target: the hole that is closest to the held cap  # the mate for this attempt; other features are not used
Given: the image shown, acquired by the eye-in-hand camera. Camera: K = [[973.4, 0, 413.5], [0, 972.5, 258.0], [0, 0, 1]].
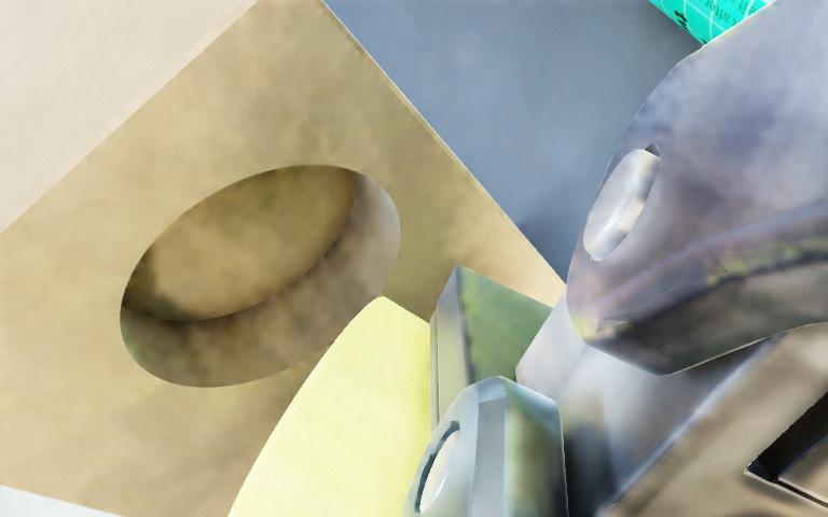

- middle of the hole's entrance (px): (268, 284)
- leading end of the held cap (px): (305, 425)
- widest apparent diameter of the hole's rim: 304 px
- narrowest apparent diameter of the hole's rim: 190 px
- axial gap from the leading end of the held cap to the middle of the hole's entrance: 17.4 mm
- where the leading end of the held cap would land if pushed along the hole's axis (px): (240, 306)
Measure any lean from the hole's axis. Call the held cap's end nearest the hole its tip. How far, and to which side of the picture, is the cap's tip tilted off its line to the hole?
28° to the left
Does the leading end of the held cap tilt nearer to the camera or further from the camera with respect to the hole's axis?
nearer
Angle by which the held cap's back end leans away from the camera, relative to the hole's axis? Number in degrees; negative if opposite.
22
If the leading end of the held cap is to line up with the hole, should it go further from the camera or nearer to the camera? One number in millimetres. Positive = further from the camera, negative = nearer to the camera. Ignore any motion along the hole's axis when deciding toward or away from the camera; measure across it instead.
-0.9
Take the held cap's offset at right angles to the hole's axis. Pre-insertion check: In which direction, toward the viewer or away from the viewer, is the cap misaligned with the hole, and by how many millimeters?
Away from the viewer, 0.9 mm
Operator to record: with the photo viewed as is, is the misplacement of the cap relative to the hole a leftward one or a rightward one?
Leftward
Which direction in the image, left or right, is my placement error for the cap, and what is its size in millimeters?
Left, 3.9 mm
